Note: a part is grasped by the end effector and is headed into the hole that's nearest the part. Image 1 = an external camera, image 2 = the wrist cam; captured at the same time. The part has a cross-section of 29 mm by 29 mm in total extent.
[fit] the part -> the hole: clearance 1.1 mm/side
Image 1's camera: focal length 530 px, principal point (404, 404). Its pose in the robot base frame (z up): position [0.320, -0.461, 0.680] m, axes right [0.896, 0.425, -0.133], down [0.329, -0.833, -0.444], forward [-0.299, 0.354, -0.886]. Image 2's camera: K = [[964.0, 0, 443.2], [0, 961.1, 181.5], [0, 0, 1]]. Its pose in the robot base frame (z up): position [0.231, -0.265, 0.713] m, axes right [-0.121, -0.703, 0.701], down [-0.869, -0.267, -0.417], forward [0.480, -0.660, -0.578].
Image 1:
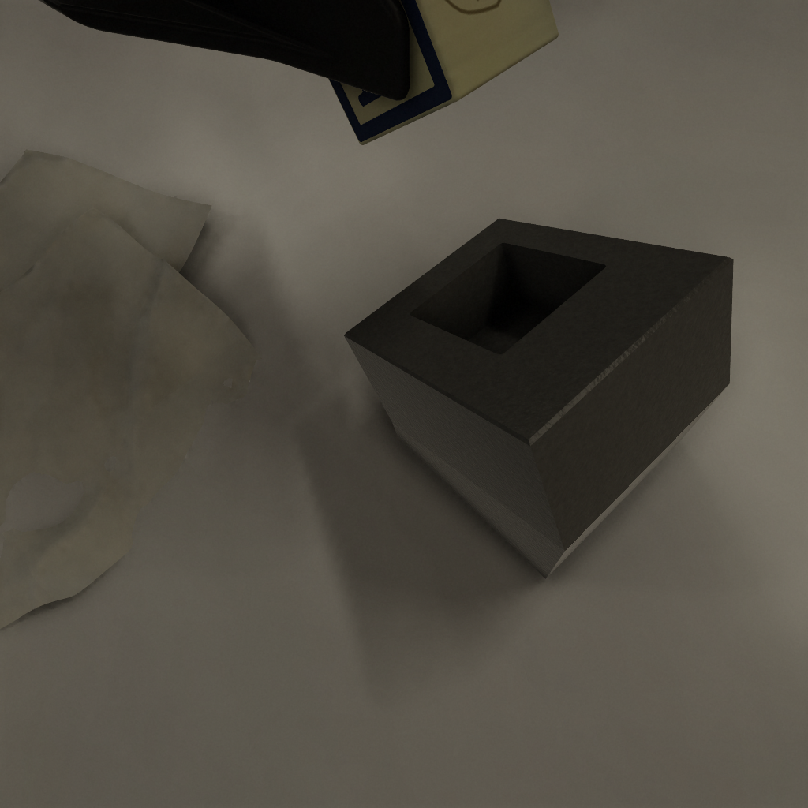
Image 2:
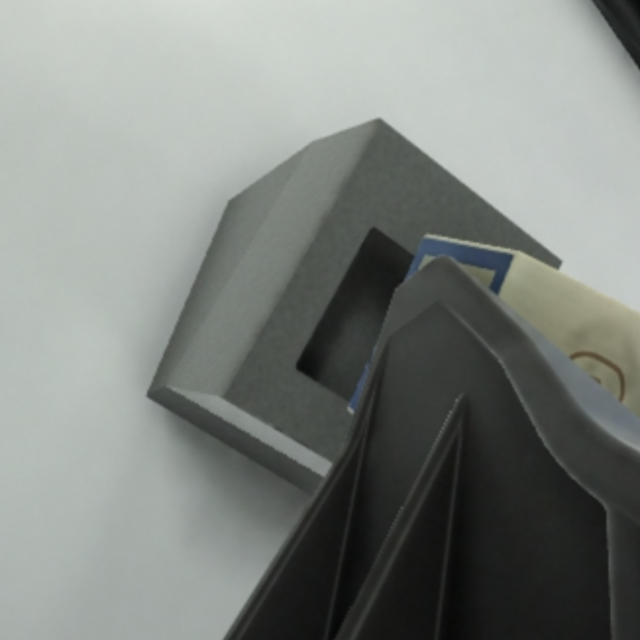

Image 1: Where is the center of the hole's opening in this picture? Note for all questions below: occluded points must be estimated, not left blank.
(501, 291)
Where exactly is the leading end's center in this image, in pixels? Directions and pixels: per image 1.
(454, 94)
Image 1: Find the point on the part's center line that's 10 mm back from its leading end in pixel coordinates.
(432, 36)
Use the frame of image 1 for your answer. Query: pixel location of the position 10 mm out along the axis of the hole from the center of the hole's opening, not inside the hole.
(489, 251)
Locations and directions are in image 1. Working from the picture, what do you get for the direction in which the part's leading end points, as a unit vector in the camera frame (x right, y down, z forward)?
[0.44, 0.77, 0.46]
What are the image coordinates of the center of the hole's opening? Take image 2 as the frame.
(396, 335)
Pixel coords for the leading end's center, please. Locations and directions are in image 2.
(461, 354)
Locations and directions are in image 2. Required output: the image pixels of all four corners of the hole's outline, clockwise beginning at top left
(372, 225), (486, 307), (420, 446), (293, 367)
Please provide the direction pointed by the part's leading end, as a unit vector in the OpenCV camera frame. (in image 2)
[-0.43, -0.03, 0.90]
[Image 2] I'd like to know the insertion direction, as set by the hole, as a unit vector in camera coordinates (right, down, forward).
[-0.54, 0.12, 0.84]
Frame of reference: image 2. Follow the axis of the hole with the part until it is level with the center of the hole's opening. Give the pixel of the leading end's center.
(351, 347)
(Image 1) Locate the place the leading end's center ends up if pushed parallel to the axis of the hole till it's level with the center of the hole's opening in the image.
(503, 267)
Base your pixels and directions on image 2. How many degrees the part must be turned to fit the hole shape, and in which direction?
8.9° clockwise
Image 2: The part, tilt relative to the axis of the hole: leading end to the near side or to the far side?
far side
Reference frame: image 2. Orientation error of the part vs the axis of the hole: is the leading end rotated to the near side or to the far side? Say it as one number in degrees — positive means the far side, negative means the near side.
6.4
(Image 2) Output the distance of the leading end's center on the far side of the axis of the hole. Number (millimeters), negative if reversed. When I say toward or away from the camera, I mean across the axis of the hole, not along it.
-9.6
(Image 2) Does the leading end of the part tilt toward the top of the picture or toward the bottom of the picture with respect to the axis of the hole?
up
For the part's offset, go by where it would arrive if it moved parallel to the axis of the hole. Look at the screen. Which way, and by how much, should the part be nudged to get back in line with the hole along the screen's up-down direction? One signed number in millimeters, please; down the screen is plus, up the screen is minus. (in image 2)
-2.6 mm
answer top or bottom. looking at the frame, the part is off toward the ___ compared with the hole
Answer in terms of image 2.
bottom
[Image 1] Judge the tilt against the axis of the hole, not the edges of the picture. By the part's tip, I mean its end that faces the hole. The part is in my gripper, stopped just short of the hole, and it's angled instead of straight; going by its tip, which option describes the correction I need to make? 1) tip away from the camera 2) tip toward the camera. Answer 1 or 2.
1
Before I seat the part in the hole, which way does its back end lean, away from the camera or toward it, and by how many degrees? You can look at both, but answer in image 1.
Away from the camera, by 9.7 degrees.
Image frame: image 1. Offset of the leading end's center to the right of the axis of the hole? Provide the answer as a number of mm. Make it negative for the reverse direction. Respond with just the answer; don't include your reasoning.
1.9
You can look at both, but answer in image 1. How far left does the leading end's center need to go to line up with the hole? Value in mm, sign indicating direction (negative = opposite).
1.9
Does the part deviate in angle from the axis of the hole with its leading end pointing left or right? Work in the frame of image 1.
right
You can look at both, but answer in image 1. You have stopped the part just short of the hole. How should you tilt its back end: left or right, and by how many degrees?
Right, 5.4°
